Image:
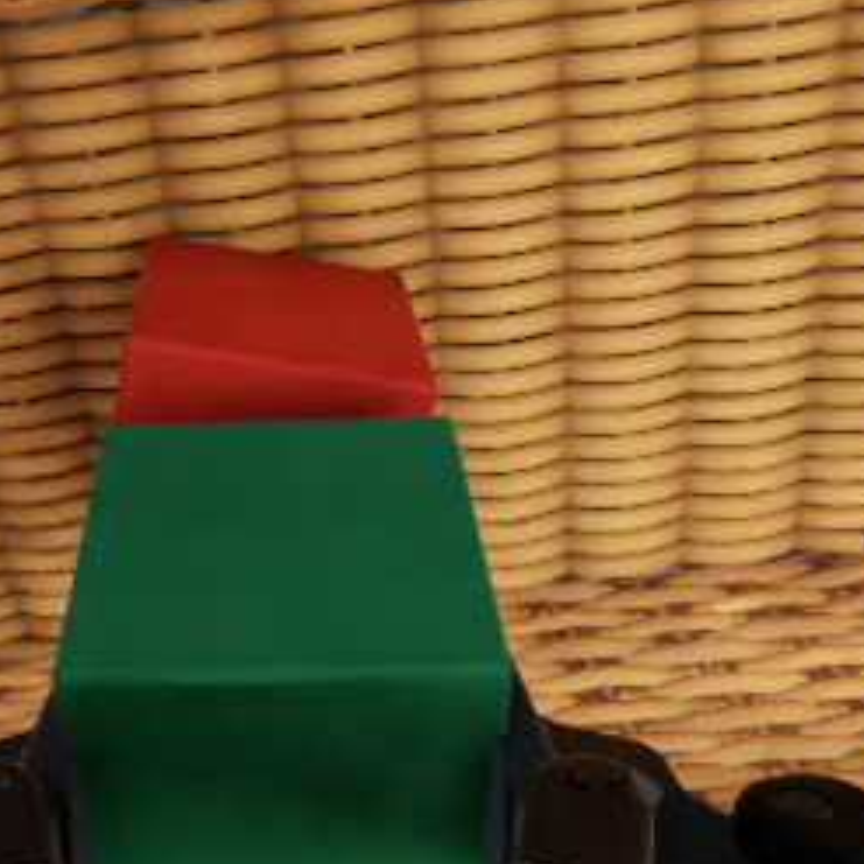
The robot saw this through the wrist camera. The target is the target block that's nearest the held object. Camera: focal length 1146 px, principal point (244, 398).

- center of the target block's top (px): (257, 497)
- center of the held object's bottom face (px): (282, 547)
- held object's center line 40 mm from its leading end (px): (285, 754)
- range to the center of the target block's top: 18.7 cm
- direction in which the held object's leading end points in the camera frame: [0.02, -0.54, 0.84]
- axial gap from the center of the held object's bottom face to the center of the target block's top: 11.0 mm
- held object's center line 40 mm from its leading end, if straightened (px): (290, 731)
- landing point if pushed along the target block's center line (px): (280, 509)
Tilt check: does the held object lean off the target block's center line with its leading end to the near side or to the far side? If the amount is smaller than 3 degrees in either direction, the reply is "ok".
near side
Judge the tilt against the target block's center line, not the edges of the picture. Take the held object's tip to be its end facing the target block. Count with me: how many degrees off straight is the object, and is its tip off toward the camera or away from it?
6 degrees, toward the camera.
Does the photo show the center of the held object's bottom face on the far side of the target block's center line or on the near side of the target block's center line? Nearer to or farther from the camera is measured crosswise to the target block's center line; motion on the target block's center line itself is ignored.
far side
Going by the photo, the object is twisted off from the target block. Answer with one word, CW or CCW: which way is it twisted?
CCW
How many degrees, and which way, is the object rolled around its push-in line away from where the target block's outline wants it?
12° counterclockwise.
